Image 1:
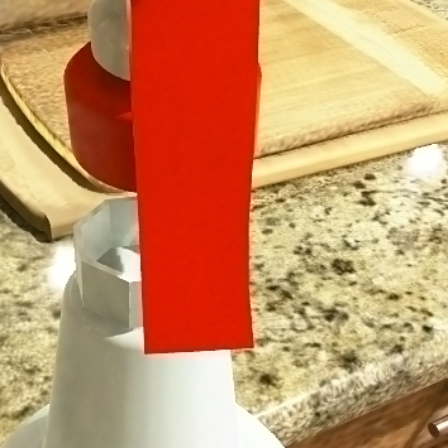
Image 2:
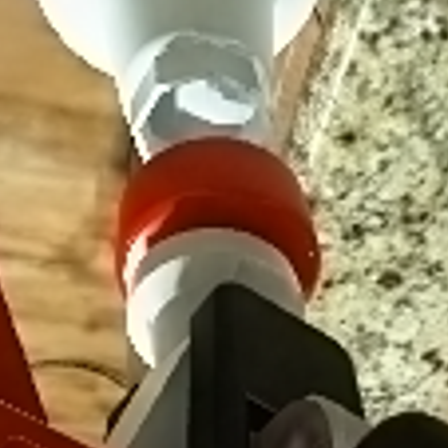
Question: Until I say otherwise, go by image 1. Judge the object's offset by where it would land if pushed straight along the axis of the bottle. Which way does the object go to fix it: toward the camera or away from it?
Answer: Toward the camera, 3.2 mm.

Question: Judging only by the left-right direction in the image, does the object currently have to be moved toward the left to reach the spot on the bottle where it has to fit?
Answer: Yes

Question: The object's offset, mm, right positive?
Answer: 3.4 mm

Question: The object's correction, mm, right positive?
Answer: -3.4 mm

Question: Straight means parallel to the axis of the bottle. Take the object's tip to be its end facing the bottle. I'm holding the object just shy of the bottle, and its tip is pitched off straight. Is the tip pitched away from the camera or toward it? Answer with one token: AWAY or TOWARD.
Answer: AWAY

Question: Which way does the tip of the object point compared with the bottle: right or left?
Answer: Right

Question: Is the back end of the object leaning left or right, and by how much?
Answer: Left, 2.4°

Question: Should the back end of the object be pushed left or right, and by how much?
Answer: Right, 2.4°
